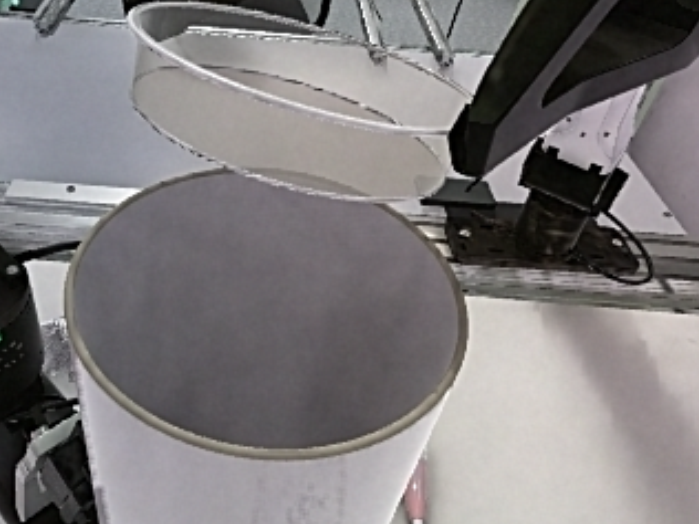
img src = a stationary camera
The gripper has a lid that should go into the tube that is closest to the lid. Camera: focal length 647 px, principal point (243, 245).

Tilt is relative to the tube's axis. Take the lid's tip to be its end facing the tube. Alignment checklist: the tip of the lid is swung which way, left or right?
left
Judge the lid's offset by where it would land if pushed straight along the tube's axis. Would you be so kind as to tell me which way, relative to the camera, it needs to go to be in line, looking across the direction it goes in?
Toward the camera
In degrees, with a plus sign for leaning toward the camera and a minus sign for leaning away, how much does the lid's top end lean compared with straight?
-12°
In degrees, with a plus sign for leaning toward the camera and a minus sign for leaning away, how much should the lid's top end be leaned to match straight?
+12°
